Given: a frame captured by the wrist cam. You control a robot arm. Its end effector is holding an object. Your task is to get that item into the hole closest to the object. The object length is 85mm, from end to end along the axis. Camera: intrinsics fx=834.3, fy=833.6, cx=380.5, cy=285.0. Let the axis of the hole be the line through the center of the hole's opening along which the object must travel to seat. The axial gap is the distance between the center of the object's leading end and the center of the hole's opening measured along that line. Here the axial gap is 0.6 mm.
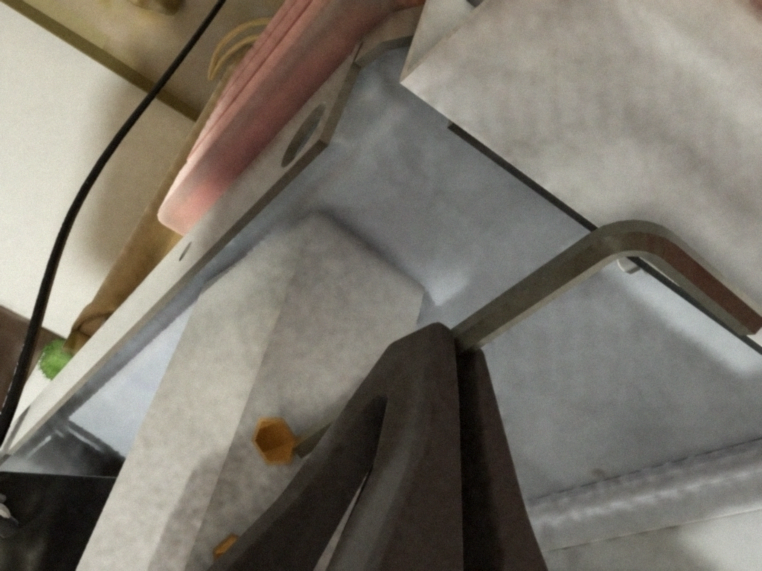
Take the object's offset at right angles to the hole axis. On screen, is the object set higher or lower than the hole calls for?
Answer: lower

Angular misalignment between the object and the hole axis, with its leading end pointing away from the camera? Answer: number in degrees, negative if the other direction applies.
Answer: -6

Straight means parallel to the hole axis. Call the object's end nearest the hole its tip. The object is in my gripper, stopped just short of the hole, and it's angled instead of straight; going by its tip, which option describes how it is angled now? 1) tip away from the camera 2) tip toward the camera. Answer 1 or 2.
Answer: 2

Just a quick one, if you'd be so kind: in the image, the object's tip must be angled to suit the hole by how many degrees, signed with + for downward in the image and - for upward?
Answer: -9°

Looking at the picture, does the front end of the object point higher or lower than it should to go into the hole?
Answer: lower

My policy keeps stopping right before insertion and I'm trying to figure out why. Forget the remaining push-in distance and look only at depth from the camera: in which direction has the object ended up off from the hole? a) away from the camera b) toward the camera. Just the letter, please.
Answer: a
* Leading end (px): (303, 447)
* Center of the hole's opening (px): (275, 440)
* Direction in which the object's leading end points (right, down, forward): [-0.64, 0.50, 0.58]
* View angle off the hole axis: 36°
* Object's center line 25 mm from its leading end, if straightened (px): (383, 419)
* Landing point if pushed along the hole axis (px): (301, 448)
